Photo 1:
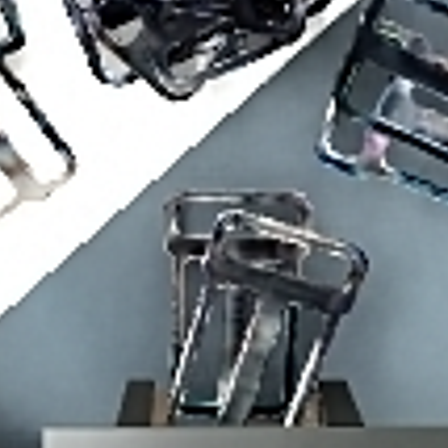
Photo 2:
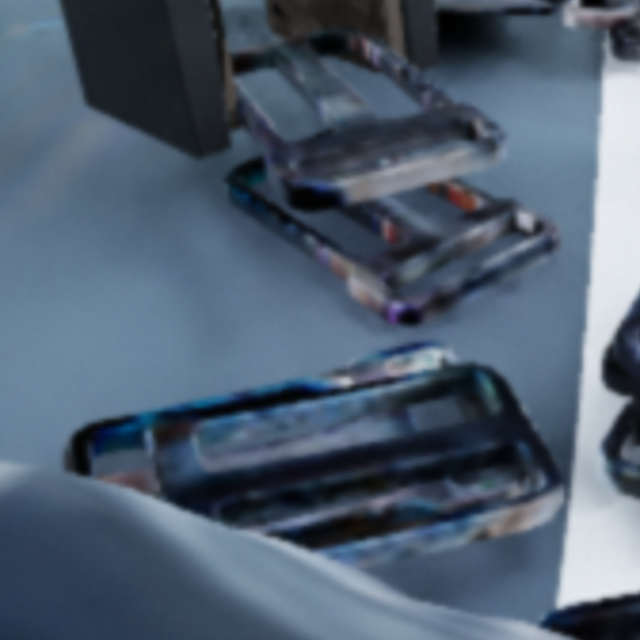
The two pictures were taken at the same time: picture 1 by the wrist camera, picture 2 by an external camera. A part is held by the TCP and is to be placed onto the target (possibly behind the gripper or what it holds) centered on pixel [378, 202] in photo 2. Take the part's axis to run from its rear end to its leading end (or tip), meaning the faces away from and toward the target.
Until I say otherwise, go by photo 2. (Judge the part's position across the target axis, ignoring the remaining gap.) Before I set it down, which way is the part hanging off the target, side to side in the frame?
Left

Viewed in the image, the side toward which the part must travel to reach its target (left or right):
Right

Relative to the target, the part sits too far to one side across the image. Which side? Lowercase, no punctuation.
left
